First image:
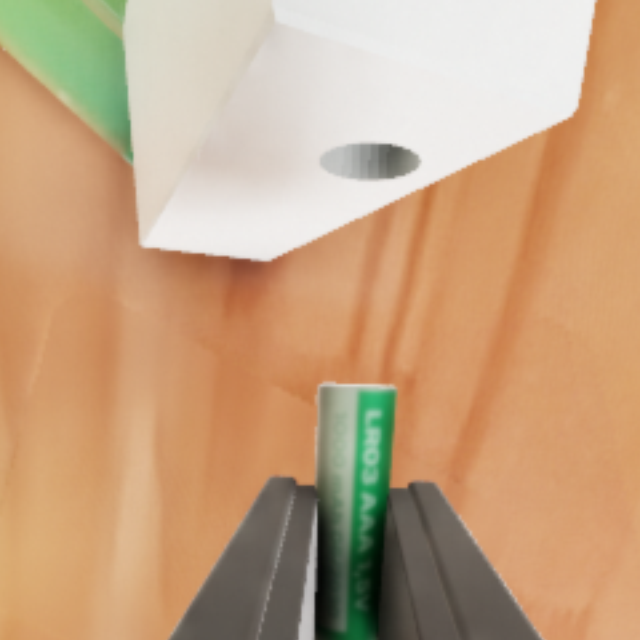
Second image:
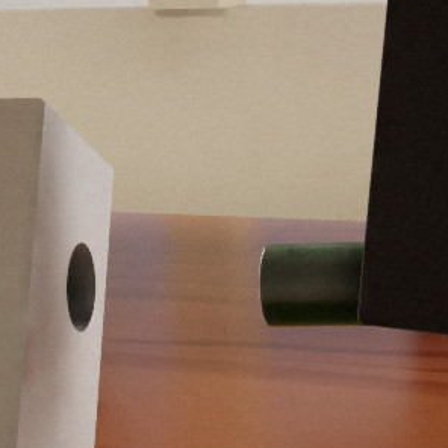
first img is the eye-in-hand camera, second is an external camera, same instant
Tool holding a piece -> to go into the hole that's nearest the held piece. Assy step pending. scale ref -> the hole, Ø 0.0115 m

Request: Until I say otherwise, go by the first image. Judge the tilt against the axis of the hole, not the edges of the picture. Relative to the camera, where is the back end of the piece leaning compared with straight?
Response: Toward the camera
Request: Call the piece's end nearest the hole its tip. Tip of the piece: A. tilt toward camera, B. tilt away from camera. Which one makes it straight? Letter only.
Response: A
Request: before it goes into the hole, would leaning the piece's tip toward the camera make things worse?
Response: no
